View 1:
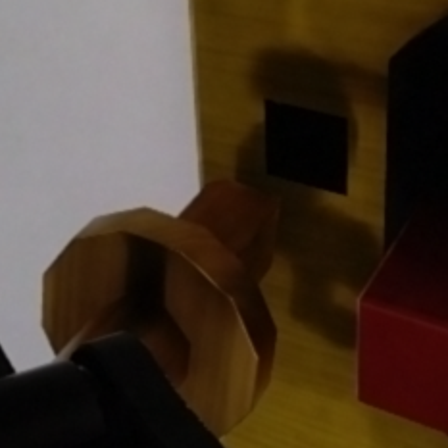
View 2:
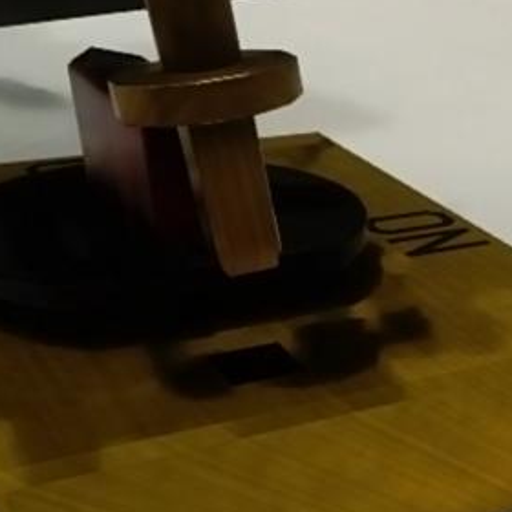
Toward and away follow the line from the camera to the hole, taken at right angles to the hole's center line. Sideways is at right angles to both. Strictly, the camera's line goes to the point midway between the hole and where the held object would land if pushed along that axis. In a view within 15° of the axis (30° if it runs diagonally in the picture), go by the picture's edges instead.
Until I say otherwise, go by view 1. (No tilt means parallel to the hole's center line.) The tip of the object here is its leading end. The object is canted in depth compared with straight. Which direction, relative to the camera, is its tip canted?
Away from the camera
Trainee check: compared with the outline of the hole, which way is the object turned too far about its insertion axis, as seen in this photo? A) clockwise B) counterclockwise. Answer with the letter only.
A
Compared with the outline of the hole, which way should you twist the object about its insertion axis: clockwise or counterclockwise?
Twist it counterclockwise.
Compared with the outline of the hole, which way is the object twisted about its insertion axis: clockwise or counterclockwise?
It's twisted clockwise.
